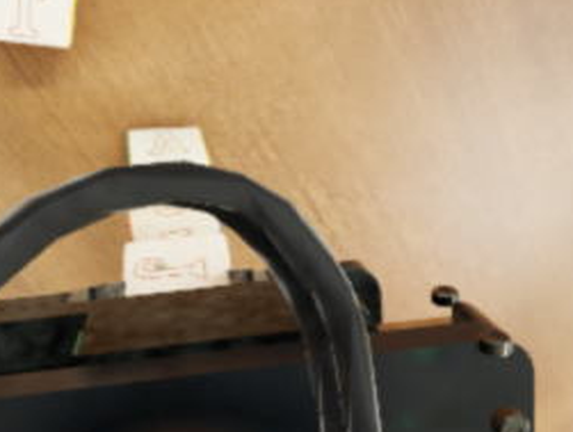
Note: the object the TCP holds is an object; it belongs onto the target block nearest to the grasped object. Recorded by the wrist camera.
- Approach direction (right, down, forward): [-0.14, -0.48, 0.87]
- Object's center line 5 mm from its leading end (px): (179, 285)
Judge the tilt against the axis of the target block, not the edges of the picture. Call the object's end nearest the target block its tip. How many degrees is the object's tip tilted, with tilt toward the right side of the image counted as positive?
3.6°
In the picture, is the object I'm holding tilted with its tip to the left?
No
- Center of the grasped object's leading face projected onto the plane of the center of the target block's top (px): (173, 238)
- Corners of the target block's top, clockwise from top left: (127, 225), (218, 208), (227, 277), (143, 294)
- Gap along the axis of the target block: 0.0190 m
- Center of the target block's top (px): (179, 252)
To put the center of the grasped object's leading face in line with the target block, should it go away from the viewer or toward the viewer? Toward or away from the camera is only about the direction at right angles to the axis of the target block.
Away
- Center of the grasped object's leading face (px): (179, 274)
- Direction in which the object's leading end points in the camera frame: [-0.08, -0.49, 0.87]
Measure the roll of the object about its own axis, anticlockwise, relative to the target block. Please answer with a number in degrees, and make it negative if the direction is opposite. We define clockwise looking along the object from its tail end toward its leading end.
-3.2
